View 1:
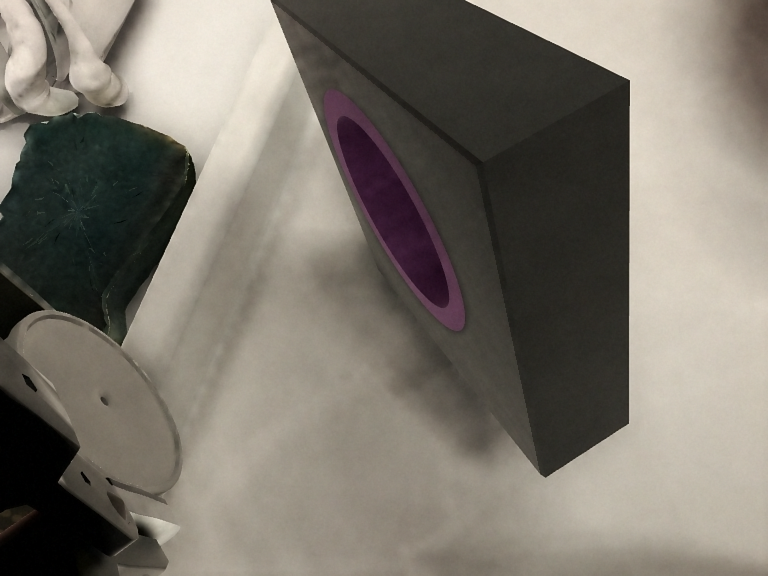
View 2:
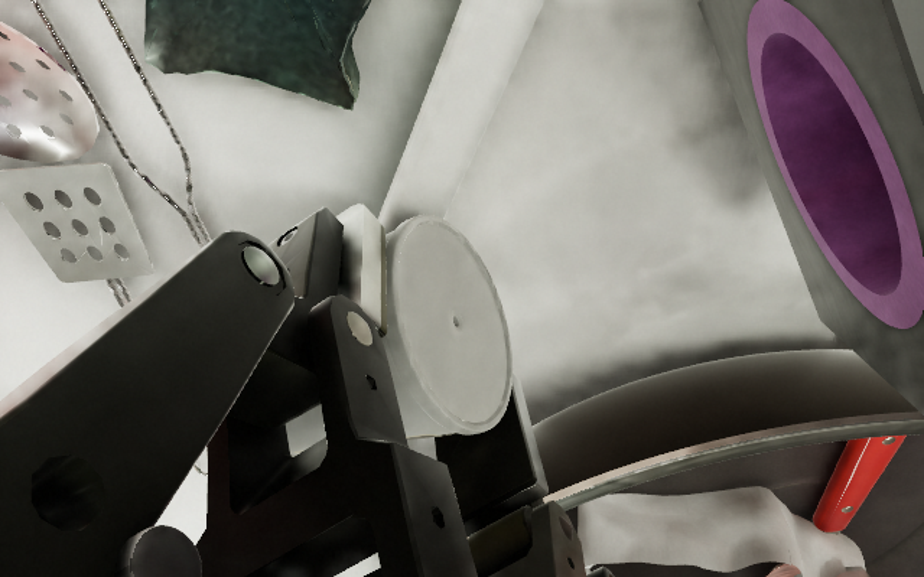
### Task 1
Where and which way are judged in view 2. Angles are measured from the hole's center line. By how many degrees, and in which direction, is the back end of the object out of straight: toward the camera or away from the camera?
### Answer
11°, away from the camera
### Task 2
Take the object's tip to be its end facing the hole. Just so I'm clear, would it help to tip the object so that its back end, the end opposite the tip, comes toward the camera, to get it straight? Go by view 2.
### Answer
Yes
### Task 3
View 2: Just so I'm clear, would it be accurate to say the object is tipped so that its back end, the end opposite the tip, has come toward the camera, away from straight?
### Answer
No
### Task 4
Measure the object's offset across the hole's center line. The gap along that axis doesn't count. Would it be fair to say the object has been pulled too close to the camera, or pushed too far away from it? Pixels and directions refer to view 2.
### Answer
pushed
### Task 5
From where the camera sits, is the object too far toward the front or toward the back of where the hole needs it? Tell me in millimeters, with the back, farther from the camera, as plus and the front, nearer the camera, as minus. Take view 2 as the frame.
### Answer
+4.9 mm
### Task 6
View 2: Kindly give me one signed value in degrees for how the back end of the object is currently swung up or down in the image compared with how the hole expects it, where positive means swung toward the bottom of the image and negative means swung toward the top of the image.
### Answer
-5°
